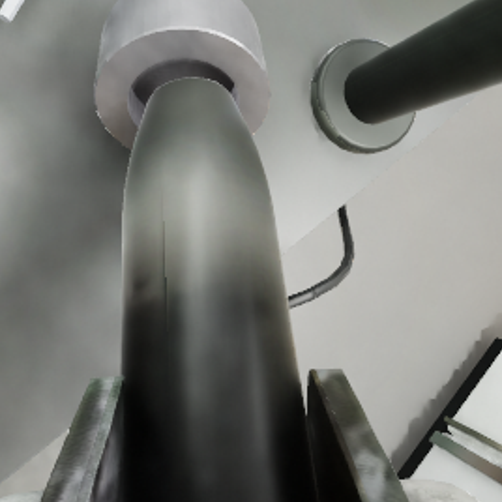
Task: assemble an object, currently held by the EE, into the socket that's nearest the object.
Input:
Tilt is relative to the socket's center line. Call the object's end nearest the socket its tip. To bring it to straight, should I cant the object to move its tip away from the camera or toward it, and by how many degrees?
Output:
Tip away from the camera, 11°
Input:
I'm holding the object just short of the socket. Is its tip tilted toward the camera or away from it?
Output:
Toward the camera.
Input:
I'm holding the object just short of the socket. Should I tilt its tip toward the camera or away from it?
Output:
Away from the camera.
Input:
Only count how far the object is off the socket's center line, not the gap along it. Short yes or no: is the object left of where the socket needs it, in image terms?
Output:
No
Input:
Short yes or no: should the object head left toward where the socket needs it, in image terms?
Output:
Yes
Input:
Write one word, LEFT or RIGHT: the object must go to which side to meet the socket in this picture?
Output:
LEFT
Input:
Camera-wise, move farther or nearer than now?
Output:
Farther
